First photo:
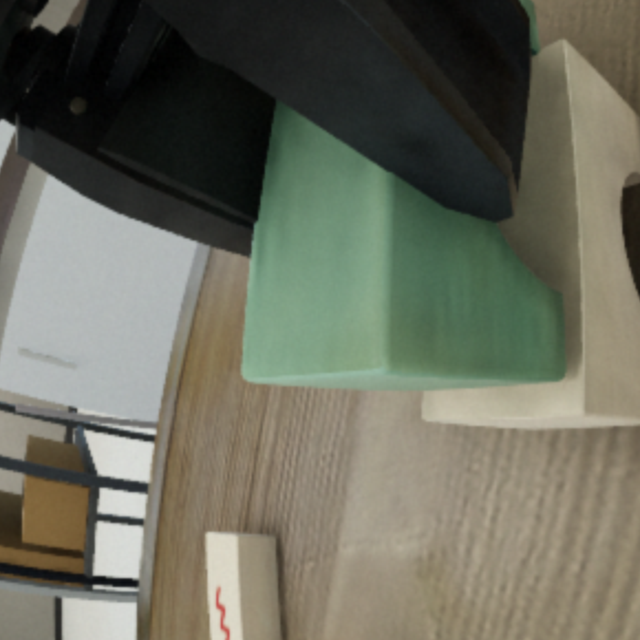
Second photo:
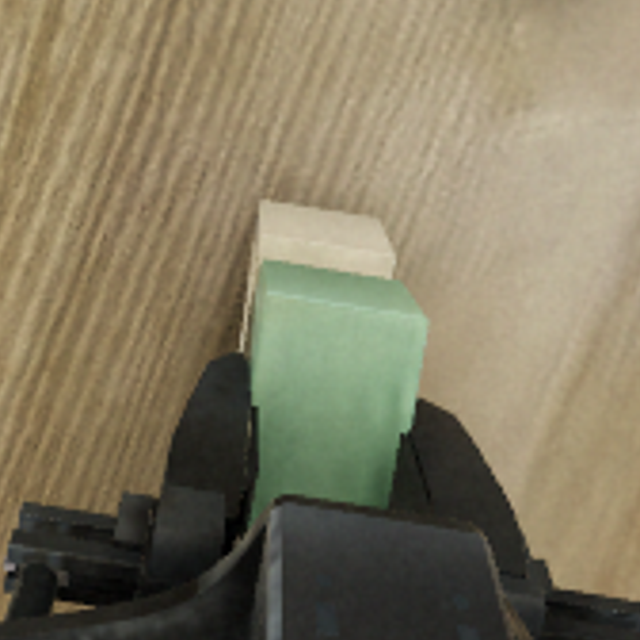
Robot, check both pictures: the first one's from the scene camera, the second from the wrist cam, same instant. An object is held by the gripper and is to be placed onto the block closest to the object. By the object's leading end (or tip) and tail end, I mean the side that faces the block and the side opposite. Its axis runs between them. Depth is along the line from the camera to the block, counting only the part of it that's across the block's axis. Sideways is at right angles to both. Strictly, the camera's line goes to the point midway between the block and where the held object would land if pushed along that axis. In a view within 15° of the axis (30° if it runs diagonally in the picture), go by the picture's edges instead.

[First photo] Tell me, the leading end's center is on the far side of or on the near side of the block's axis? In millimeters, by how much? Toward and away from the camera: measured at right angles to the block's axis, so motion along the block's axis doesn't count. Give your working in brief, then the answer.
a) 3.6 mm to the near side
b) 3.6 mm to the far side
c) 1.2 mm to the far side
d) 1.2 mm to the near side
The first photo: leading end at [475, 189], block at [496, 218]
The second photo: leading end at [309, 408], block at [305, 381]
Let g be the gap along the axis, d the offset away from the first photo's camera, and s the offset downward in the first photo
s ≈ -2.4 mm
In the first photo it looks 5.1 mm out along the axis: 0.72 g + 0.69 d + 0.01 s = 5.1
In the second photo it looks 0.3 mm across the axis (right is positive): 0.61 d + 0.79 s = 0.3
Solving: g = 3.7 mm, d = 3.6 mm
Answer: b

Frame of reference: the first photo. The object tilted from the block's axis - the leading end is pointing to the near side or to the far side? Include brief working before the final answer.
If it were straight, the object would be seen about 50° from end-on
It's seen about 48° from end-on
Its tail end leans 50 - 48 = 2° to the near side, so its leading end points to the far side
Answer: far side

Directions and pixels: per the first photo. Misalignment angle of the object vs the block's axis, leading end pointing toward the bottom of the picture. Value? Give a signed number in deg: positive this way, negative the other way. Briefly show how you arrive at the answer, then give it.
Leading end at [475, 189]
10 mm back along its center line: [428, 168]
If it were straight, that would be at [429, 163]
The difference has a component of 5.3 px toward the bottom of the picture
At about 6.92 px/mm, that's 5.3 / 6.92 = 0.8 mm
Its tail end leans asin(0.8 / 10) = 5° that way, so its leading end points toward the top of the picture
Answer: -5
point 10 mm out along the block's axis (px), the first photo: [452, 194]
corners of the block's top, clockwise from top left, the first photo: [440, 100], [564, 33], [585, 418], [418, 422]
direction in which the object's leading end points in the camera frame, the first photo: [0.72, 0.20, 0.67]
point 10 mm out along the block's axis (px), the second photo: [307, 403]
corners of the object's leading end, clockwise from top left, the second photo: [261, 256], [403, 279], [356, 558], [216, 534]
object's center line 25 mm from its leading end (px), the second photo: [319, 460]
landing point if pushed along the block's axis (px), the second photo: [308, 399]
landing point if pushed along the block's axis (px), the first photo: [491, 198]

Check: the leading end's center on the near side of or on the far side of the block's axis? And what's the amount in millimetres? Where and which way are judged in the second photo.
far side, 4.2 mm

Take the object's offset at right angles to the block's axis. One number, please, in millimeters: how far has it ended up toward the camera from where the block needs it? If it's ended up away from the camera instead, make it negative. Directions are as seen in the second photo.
-4.2 mm
